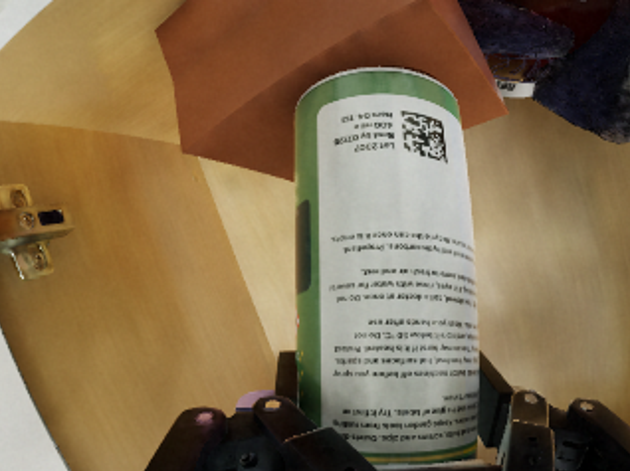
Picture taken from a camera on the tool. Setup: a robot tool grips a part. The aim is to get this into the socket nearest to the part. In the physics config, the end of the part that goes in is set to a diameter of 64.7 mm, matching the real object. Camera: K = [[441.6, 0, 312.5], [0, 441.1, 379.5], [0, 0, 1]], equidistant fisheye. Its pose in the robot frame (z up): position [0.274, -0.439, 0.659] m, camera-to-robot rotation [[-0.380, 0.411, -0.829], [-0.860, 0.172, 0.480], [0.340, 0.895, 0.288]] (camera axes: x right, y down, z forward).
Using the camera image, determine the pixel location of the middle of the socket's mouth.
(371, 113)

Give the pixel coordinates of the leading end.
(376, 111)

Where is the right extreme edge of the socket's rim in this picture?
(445, 95)

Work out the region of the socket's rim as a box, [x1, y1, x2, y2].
[294, 66, 445, 149]

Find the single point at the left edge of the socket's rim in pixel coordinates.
(297, 135)

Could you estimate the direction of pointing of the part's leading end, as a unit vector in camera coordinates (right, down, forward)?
[-0.01, -1.00, -0.04]

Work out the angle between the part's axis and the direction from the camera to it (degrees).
58

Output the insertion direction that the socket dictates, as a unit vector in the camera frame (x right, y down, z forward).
[-0.21, -0.98, -0.02]

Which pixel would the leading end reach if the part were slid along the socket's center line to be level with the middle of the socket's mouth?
(371, 95)

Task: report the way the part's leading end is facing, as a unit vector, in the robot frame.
[-0.37, -0.18, -0.91]

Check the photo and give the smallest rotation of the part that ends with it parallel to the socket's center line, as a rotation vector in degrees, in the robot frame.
[10, -4, -3]

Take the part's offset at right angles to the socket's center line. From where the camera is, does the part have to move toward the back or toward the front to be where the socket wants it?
back

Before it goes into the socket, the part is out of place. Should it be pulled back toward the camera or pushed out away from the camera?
Pushed out

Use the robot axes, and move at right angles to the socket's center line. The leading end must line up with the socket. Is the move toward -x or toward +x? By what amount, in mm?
12.6 mm -x

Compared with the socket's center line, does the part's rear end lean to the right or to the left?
Left

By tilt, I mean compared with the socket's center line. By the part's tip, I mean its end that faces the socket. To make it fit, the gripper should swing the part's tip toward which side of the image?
Left
